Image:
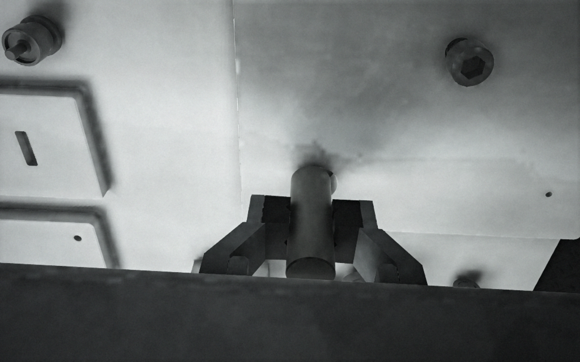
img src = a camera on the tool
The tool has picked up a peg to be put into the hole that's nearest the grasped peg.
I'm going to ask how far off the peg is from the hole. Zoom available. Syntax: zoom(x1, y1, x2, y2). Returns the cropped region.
zoom(230, 110, 420, 300)
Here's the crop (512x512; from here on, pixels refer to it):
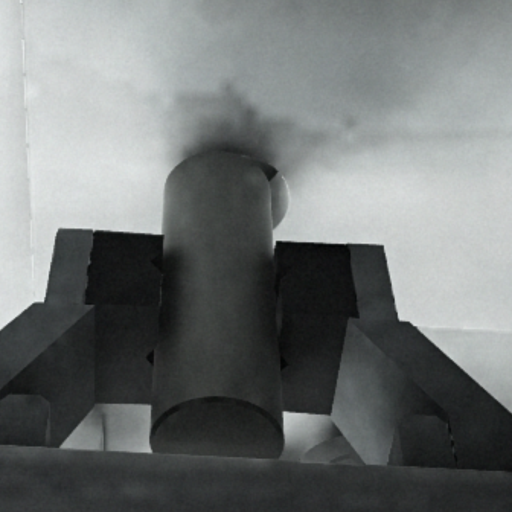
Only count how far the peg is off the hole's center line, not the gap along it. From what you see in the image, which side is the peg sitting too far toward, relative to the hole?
The left
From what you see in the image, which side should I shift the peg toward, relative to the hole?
The right
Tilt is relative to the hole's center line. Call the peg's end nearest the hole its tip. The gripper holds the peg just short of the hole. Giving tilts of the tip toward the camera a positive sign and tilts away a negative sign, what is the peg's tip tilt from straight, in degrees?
+2°
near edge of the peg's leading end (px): (215,149)
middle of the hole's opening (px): (234,200)
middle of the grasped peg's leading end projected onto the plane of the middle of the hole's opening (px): (216,183)
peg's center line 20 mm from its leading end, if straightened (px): (217,276)
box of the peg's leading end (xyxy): [163, 149, 270, 232]
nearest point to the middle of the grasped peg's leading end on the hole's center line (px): (235,209)
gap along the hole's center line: 2.3 mm
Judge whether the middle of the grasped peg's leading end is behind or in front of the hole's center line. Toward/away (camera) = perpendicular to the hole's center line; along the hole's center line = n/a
in front
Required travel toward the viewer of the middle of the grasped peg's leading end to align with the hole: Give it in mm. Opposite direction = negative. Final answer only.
-3.3
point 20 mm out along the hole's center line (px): (237,283)
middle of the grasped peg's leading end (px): (216,192)
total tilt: 3 degrees
